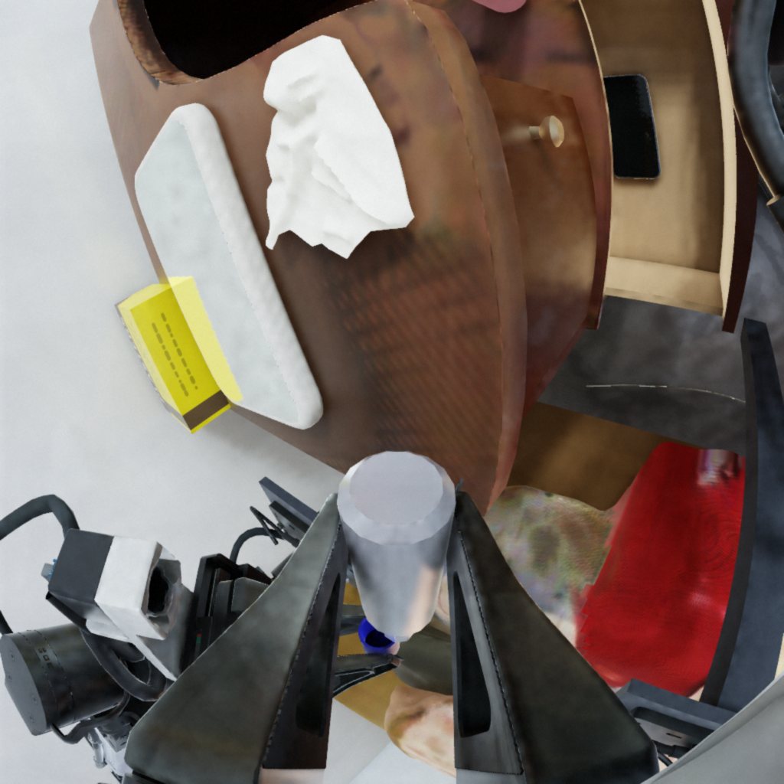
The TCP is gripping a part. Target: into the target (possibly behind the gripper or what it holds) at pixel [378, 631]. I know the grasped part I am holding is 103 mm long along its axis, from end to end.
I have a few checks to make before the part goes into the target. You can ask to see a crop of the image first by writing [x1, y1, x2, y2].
[350, 540, 470, 660]
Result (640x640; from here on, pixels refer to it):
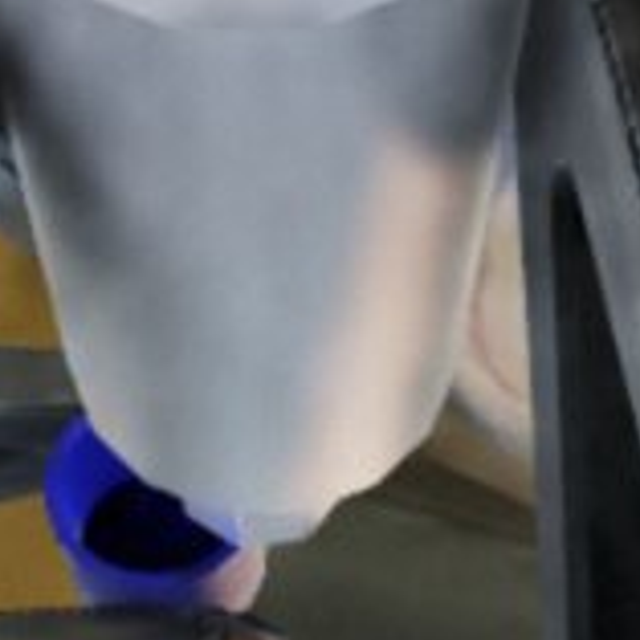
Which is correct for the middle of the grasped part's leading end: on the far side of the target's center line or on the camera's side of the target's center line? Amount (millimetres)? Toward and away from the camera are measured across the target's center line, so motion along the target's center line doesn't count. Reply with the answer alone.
Camera's side, 1.1 mm
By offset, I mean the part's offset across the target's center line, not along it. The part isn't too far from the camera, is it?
No, it isn't.
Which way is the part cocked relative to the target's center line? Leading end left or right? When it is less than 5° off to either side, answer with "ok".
ok
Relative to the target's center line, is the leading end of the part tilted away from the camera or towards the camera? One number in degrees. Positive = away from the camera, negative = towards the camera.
0
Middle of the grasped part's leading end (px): (260, 471)
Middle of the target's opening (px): (153, 488)
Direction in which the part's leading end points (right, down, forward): [0.02, 0.77, 0.63]
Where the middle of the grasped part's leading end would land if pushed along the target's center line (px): (261, 489)
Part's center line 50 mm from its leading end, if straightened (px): (250, 232)
